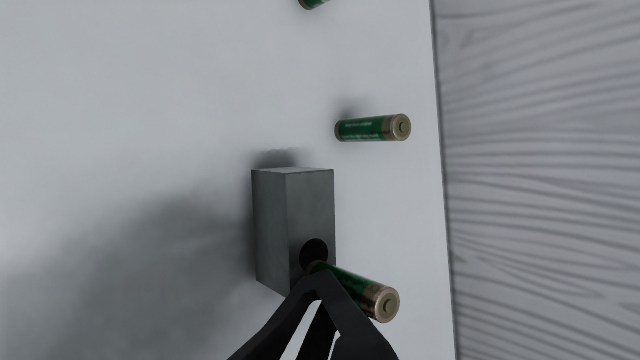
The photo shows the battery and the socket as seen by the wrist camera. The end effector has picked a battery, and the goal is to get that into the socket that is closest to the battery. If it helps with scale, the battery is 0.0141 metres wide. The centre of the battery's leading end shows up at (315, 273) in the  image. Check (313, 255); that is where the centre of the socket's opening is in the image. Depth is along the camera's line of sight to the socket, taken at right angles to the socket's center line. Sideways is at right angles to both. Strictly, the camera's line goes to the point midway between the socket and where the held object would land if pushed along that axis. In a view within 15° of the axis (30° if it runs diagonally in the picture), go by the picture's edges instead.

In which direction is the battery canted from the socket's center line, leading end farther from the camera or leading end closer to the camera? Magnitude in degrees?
0 degrees
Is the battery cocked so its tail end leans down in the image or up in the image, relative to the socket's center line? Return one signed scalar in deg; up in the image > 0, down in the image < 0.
0
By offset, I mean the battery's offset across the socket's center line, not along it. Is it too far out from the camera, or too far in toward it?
Too far out from the camera, 4 mm.
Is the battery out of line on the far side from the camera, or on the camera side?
On the far side from the camera, 4 mm.
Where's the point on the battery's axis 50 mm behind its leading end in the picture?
(389, 306)
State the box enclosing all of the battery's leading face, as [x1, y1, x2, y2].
[303, 259, 326, 288]
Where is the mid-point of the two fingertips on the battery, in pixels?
(326, 286)
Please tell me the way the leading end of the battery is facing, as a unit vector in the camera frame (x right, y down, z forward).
[-0.58, -0.06, 0.81]
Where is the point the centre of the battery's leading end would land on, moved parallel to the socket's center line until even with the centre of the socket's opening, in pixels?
(314, 273)
